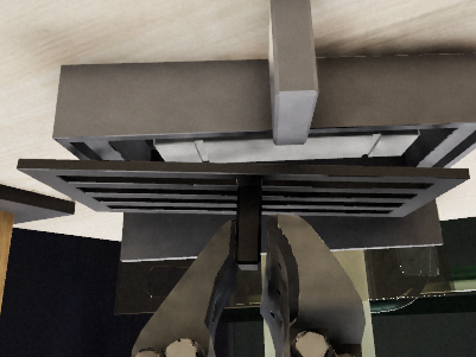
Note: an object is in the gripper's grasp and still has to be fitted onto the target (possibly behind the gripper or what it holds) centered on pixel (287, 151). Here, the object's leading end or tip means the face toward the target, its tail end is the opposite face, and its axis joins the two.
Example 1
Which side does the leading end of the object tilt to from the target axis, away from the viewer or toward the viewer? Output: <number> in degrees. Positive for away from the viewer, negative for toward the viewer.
-1

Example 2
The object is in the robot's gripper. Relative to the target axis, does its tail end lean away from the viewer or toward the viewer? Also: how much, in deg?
1° away

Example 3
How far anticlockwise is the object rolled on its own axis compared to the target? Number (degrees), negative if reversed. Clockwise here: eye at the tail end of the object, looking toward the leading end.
-1

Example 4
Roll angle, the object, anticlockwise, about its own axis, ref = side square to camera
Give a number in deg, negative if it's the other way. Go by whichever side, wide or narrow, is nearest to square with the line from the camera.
2

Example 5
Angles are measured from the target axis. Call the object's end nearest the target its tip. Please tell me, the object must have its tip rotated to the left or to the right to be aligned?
To the left.

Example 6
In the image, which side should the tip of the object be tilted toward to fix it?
Left

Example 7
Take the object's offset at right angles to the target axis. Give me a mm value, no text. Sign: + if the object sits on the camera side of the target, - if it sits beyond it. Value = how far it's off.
3.2

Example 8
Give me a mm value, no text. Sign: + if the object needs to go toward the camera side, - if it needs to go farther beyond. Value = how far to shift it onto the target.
-3.2

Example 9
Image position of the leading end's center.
[251, 189]

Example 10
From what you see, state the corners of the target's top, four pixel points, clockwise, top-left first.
[202, 144], [374, 137], [361, 158], [210, 164]

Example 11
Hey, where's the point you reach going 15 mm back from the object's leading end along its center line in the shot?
[250, 230]

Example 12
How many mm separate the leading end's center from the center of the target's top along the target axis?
14.9 mm

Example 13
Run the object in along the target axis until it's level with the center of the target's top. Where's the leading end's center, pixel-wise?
[249, 150]

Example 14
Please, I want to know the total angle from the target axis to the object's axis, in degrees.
4
